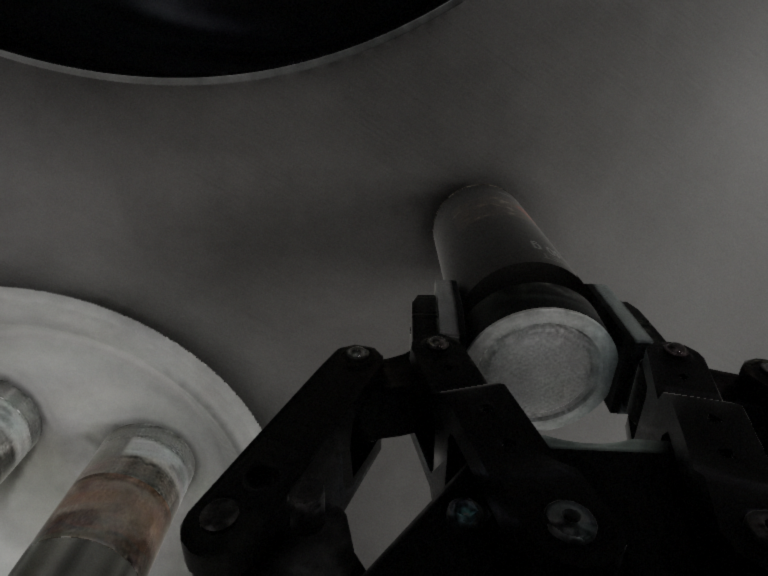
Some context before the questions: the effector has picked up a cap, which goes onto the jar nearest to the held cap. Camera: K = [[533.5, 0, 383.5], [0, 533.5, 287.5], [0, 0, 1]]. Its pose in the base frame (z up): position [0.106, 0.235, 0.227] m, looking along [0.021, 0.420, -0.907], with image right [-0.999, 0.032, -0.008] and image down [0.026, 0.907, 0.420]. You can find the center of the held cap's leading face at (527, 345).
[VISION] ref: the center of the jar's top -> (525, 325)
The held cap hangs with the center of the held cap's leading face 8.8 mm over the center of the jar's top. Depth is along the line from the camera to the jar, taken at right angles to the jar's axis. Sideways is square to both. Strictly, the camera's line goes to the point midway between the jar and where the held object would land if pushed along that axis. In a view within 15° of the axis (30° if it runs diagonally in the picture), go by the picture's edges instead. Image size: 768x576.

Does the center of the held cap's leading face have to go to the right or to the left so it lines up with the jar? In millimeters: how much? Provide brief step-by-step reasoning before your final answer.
Leading end at (527, 345), jar at (525, 325)
Gap along the axis ≈ 8.8 mm
Pushed straight on, it lands at (520, 330)
Its miss has a component of 6.3 px to the left
Scale that way ≈ 3.5 px/mm
Offset = 6.3 / 3.5 = 1.8 mm
Final answer: right, 1.8 mm
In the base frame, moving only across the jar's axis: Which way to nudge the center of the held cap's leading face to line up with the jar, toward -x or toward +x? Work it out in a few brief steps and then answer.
Move to the right ≈ 1.8 mm, along [-0.90, -0.43, 0.00]
Move further from the camera ≈ -0.7 mm, along [-0.43, 0.90, 0.00]
x: 1.8 × -0.9 + -0.7 × -0.43 = -1.3 mm
Final answer: -x
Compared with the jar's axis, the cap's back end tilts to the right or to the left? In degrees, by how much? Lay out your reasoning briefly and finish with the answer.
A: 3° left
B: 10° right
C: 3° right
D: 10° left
Leading end at (527, 345)
10 mm back along its center line: (535, 368)
If it were straight, that would be at (536, 365)
The difference has a component of 2.0 px to the left
At about 3.91 px/mm, that's 2.0 / 3.91 = 0.5 mm
Its back end leans asin(0.5 / 10) = 3° that way, so its leading end points to the right
Final answer: A
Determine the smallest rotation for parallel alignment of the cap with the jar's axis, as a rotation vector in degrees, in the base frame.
[5, -1, 0]
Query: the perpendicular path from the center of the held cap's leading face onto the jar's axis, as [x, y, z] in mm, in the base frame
[-1.3, -1.4, 0.0]
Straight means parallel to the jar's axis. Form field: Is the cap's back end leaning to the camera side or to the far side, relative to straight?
The back end leans 5° to the far side.
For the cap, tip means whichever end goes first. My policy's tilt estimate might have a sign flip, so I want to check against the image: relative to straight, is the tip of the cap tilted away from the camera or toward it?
The tip is tilted toward the camera.
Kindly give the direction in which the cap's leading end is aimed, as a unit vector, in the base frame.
[-0.01, -0.09, -1.00]
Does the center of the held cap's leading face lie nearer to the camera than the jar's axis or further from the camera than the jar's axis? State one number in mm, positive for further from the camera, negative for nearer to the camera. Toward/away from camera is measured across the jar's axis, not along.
0.7
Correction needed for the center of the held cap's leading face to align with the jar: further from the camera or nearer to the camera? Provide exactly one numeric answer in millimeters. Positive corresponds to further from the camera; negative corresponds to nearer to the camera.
-0.7
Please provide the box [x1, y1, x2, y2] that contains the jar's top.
[456, 261, 595, 383]
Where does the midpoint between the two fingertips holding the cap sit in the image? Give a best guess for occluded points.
(512, 307)
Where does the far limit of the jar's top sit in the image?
(549, 377)
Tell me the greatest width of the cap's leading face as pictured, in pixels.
149 px
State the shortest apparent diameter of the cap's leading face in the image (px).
116 px
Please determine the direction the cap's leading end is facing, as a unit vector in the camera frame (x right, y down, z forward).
[0.02, -0.50, 0.86]
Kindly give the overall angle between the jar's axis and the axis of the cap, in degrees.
5°
